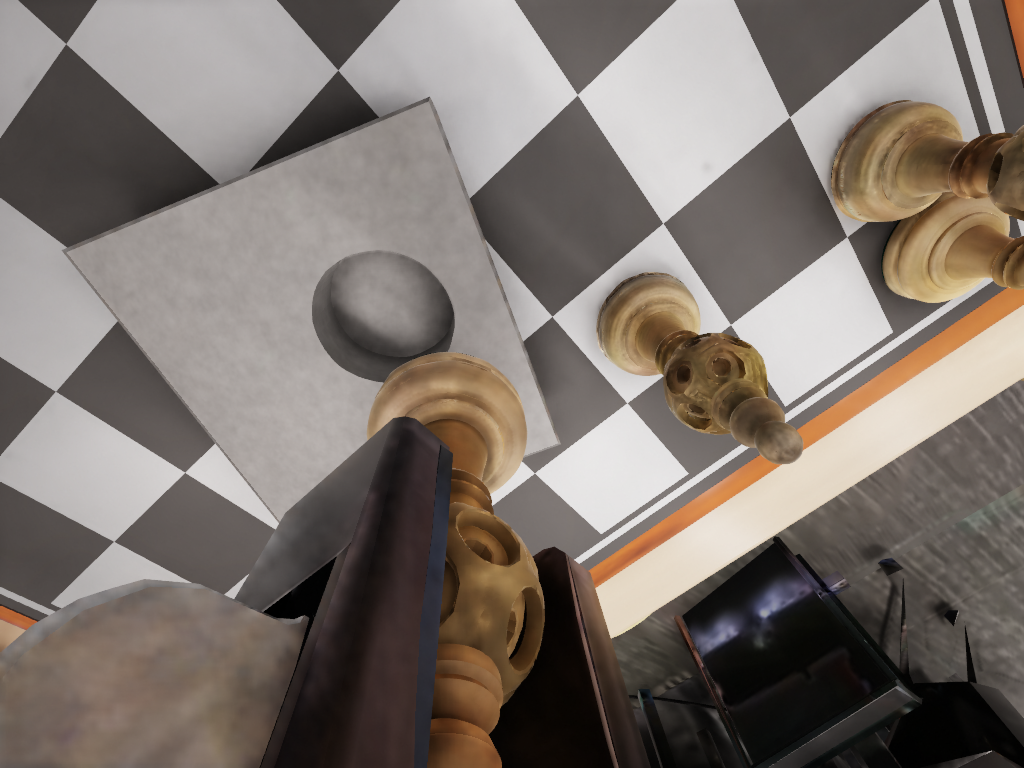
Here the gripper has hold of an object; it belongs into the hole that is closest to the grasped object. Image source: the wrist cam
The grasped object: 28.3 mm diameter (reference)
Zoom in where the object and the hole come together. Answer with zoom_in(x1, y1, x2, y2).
zoom_in(260, 150, 700, 590)
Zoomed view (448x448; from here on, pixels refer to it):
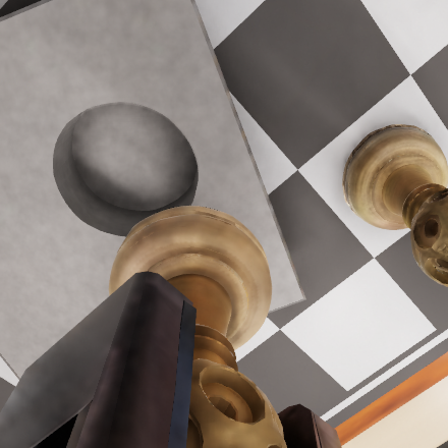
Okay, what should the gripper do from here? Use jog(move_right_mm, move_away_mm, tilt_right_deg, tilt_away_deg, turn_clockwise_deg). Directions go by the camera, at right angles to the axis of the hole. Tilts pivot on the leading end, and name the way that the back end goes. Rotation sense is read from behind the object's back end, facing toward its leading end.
jog(-17.1, -7.6, 1, 1, 0)
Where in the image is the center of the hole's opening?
(127, 173)
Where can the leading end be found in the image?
(192, 272)
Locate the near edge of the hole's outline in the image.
(140, 103)
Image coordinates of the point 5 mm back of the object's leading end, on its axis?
(192, 285)
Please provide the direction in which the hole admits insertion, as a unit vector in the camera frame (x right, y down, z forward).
[-0.10, -0.43, 0.90]
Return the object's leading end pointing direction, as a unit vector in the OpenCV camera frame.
[-0.09, -0.41, 0.91]
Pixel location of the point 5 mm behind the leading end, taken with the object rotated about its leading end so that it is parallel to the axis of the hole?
(192, 286)
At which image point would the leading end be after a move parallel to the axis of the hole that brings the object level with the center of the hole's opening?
(195, 221)
